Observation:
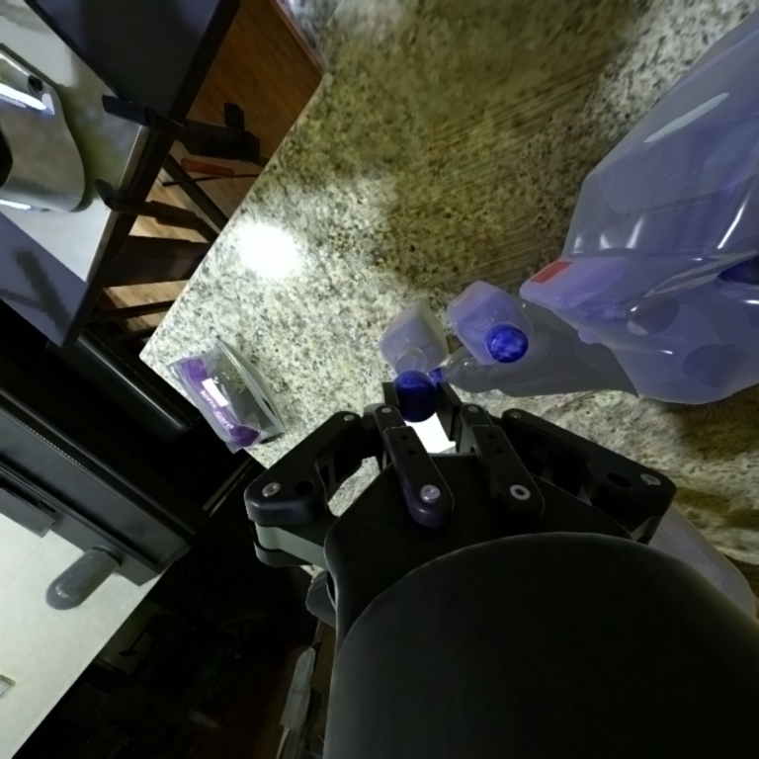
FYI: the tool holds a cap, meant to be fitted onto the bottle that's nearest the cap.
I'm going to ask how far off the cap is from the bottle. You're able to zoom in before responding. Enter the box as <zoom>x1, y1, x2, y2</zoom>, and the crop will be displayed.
<zoom>350, 310, 470, 430</zoom>
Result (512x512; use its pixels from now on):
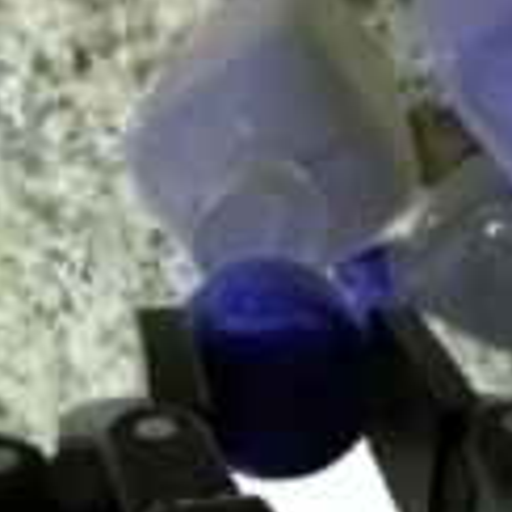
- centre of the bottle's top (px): [254, 249]
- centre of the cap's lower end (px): [264, 345]
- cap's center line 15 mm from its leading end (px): [279, 389]
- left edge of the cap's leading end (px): [169, 341]
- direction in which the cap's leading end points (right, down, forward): [-0.03, -0.39, 0.92]
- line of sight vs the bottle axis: 23°
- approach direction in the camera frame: [0.16, -0.42, 0.89]
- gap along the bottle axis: 57.9 mm
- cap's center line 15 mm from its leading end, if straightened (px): [259, 391]
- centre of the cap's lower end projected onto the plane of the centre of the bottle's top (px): [277, 217]

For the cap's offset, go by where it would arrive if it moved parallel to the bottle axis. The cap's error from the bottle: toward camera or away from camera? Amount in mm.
Toward camera, 7.8 mm.

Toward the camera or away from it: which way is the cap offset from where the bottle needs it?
Toward

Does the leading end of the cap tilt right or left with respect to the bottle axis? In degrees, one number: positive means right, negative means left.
-11

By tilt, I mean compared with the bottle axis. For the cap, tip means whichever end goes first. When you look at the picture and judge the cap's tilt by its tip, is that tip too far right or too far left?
The tip is too far left.

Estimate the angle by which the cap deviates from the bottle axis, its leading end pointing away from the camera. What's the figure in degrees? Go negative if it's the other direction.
3
